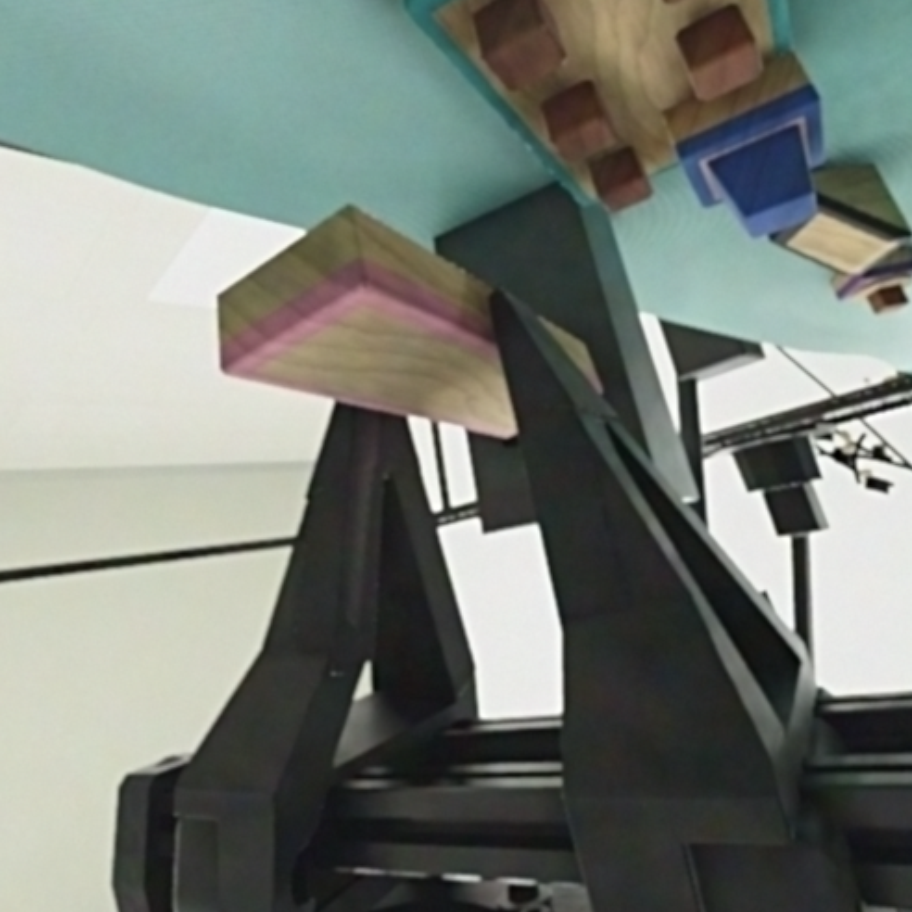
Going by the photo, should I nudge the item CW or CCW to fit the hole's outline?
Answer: Nudge it 7° CW.
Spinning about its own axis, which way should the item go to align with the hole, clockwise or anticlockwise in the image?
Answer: It should go clockwise.
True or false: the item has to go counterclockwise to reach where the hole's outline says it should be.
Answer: False.
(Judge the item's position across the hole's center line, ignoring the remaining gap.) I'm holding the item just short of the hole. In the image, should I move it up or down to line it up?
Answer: down
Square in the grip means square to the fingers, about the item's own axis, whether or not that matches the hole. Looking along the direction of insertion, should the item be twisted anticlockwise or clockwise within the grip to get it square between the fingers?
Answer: clockwise
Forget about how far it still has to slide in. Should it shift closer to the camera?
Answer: No
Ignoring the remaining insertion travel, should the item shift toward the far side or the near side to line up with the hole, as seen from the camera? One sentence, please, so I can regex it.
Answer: It should shift toward the far side.
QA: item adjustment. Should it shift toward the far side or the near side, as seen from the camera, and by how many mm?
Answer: Far side, 3 mm
